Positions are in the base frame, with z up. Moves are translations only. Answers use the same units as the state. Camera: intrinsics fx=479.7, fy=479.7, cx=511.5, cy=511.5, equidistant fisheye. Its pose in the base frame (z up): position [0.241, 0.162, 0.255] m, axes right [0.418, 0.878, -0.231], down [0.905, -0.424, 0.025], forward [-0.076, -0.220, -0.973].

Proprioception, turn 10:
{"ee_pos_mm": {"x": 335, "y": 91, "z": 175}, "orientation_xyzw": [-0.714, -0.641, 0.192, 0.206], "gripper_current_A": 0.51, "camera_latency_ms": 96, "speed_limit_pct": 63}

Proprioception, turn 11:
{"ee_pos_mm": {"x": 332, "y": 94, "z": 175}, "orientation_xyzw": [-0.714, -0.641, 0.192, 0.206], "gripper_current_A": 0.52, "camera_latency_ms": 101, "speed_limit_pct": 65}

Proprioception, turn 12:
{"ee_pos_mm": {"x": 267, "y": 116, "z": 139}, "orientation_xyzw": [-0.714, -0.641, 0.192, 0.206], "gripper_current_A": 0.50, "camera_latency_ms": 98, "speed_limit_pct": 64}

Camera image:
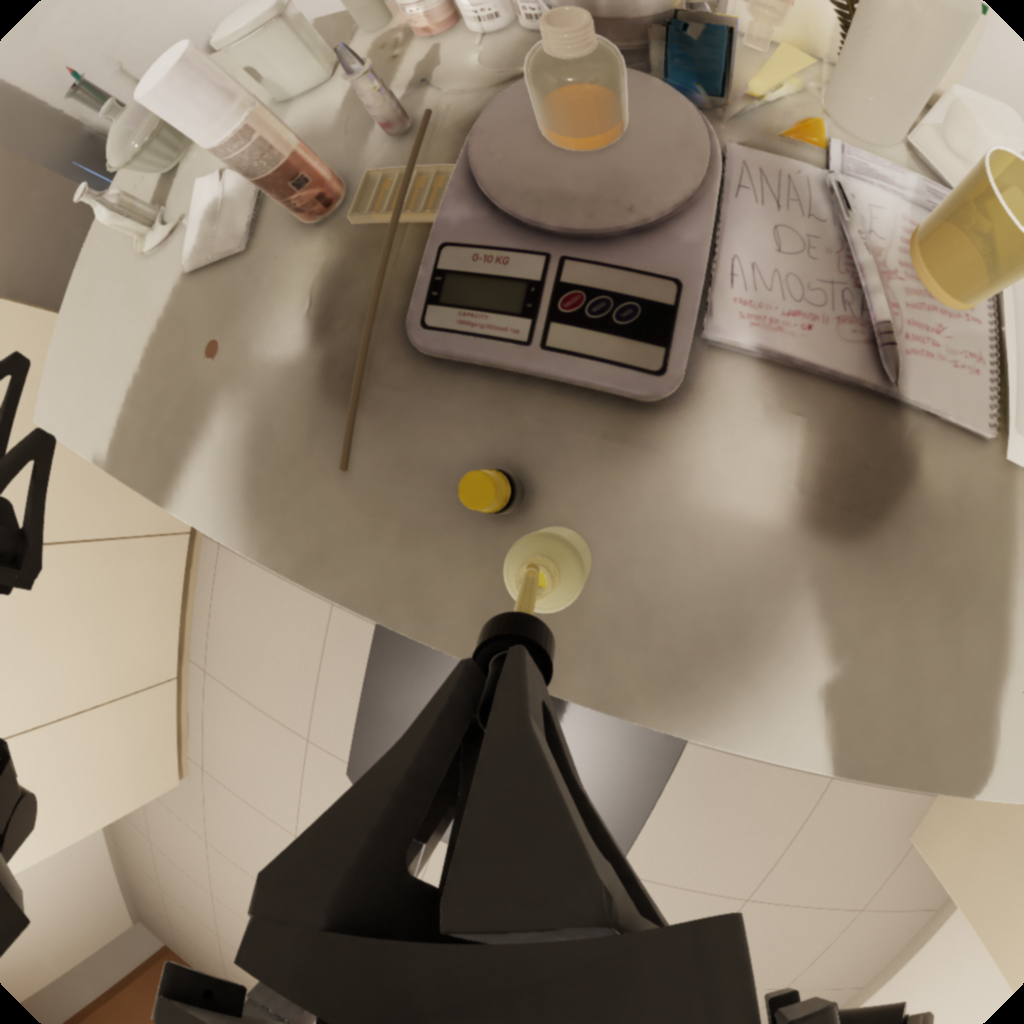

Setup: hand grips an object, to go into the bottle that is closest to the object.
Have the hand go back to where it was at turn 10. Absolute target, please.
{"x": 335, "y": 91, "z": 175}
